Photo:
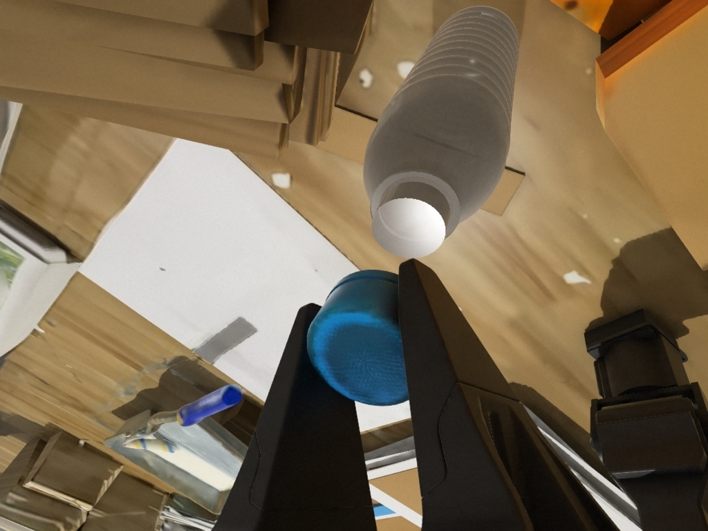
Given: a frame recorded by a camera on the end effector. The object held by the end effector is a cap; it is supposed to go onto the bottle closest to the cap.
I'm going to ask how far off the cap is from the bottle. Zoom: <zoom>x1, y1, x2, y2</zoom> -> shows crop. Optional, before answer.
<zoom>270, 110, 630, 470</zoom>
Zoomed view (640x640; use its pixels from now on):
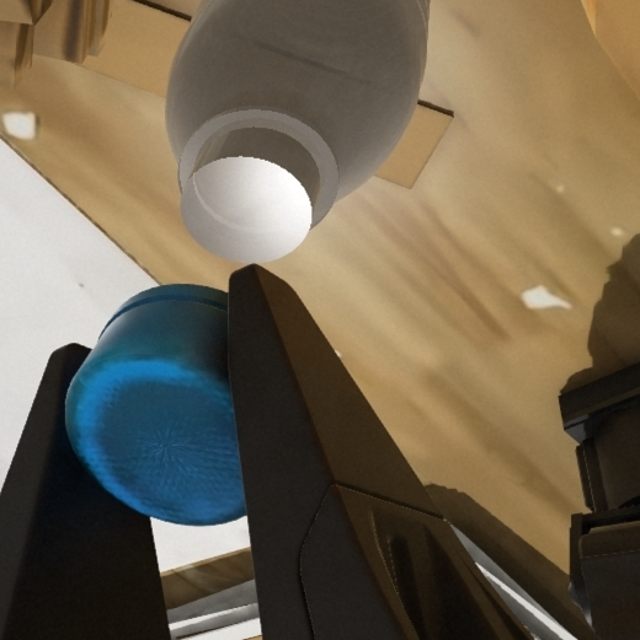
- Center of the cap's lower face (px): x=200, y=375
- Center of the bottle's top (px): x=244, y=212
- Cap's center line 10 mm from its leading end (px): x=180, y=417
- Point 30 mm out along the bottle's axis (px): x=217, y=316
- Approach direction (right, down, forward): [0.24, -0.65, 0.72]
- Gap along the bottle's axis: 47.5 mm
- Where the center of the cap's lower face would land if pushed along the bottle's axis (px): x=247, y=194
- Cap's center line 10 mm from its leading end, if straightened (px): x=186, y=427

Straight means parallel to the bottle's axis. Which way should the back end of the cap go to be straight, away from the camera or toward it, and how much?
Away from the camera, 9 degrees.

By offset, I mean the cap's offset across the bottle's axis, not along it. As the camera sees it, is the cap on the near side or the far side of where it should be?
the near side

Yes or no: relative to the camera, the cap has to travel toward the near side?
No

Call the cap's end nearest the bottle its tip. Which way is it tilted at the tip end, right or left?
right

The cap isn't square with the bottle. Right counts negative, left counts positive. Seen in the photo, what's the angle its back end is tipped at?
7°
